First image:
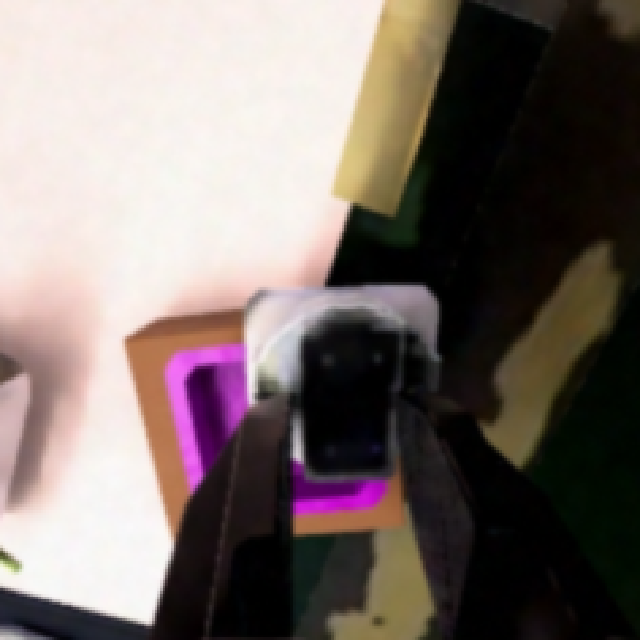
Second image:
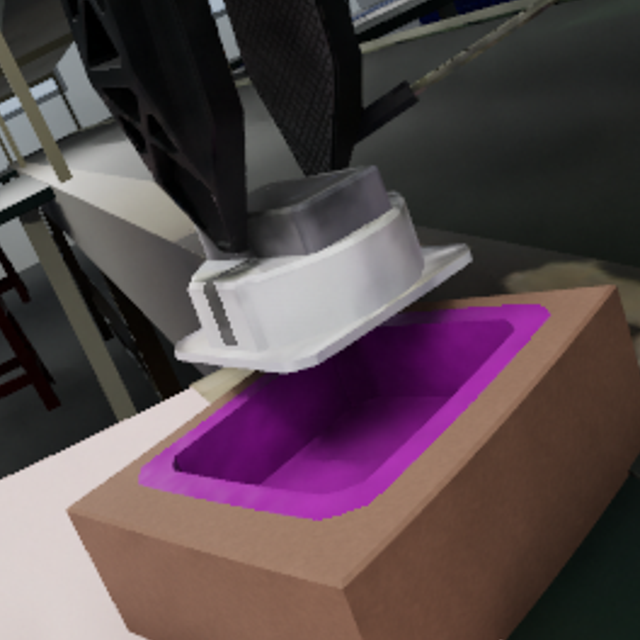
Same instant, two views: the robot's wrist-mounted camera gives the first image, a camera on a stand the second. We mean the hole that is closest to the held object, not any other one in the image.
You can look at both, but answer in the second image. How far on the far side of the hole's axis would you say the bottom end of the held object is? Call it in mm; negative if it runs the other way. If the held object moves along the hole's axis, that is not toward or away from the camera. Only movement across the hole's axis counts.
28.5
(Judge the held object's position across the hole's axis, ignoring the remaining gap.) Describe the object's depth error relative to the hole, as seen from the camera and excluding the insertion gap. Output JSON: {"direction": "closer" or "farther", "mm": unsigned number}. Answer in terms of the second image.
{"direction": "farther", "mm": 28.5}
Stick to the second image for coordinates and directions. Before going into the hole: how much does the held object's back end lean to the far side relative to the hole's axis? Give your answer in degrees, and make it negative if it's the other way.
1
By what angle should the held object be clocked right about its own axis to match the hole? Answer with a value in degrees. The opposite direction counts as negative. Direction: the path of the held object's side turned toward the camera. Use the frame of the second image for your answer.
6
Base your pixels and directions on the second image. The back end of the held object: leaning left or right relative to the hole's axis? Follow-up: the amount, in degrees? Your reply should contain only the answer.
Right, 3°
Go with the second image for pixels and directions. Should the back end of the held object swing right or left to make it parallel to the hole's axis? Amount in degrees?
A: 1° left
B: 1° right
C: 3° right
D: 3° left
D
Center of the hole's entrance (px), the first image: (278, 433)
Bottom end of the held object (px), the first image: (339, 371)
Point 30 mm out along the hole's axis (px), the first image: (268, 487)
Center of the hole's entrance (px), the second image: (341, 397)
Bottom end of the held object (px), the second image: (324, 314)
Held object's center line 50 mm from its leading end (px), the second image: (234, 79)
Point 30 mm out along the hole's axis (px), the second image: (276, 242)
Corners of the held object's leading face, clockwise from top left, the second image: (167, 364), (338, 264), (488, 258), (303, 383)
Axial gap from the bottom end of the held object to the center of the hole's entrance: 6.3 mm
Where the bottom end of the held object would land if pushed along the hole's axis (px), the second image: (335, 341)
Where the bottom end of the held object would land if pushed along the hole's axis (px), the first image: (338, 364)
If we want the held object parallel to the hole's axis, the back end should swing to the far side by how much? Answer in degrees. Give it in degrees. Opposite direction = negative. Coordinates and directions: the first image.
-1
